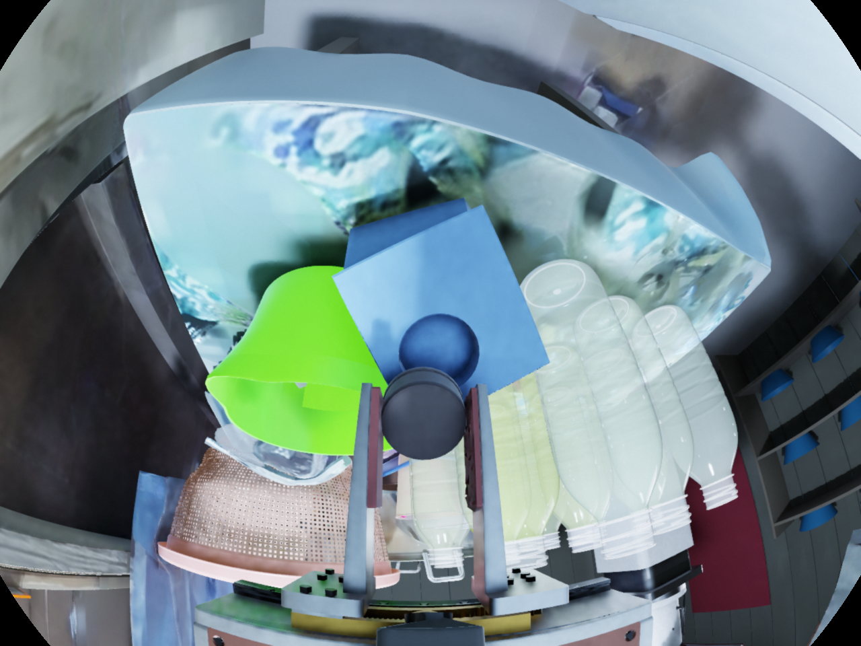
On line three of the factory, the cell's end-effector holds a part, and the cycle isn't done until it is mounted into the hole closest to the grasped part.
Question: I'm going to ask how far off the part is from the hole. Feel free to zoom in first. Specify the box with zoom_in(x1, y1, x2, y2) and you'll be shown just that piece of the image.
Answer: zoom_in(300, 230, 600, 530)
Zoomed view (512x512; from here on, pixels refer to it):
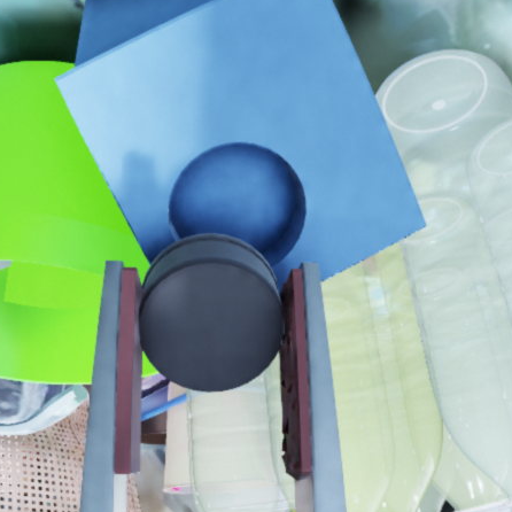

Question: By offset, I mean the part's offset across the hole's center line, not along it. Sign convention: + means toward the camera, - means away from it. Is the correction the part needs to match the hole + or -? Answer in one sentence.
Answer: The correction is +.

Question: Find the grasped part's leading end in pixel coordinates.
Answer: [209, 297]

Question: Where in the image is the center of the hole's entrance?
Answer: [238, 211]

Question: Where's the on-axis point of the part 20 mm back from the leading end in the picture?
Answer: [211, 331]

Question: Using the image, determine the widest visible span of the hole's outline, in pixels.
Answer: 139 px

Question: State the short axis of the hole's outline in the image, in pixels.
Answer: 133 px

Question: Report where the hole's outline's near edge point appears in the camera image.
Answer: [217, 145]

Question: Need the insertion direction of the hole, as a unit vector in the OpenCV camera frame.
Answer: [-0.09, -0.14, 0.99]

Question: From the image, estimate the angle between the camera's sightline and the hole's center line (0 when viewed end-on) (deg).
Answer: 15°

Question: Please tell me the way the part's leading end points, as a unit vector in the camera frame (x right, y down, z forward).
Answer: [-0.04, -0.14, 0.99]

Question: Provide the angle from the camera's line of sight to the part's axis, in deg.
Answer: 22°

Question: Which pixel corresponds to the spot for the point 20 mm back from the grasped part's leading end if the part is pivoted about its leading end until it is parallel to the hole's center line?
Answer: [216, 331]

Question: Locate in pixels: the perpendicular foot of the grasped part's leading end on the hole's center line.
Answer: [240, 216]

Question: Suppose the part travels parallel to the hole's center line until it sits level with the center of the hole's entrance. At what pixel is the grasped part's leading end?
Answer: [208, 290]

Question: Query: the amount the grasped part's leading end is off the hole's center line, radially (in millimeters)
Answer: 22 mm

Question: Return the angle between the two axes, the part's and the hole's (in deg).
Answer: 3°
